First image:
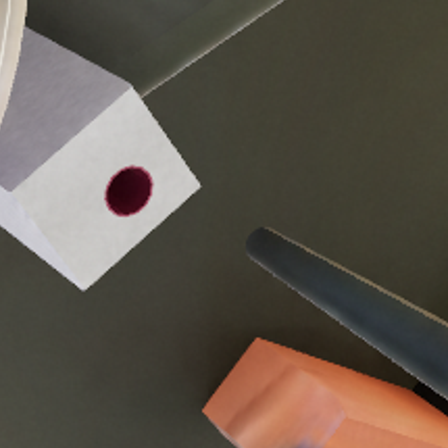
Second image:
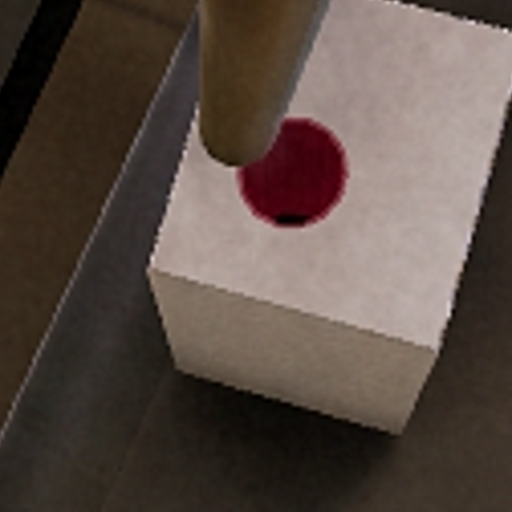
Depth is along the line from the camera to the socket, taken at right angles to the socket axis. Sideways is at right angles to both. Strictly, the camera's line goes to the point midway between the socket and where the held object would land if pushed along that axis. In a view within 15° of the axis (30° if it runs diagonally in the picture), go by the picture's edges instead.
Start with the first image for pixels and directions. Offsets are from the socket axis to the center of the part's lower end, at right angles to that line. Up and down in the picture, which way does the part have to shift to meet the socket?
Down

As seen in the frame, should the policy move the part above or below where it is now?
Below

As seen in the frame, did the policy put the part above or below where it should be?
Above

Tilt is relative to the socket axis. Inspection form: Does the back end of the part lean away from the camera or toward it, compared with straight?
The back end leans 4° toward the camera.

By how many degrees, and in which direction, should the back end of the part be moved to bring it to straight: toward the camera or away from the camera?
4°, away from the camera

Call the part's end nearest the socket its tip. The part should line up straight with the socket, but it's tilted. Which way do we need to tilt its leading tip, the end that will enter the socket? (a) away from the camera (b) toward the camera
b

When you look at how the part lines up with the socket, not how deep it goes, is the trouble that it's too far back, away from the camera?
Yes
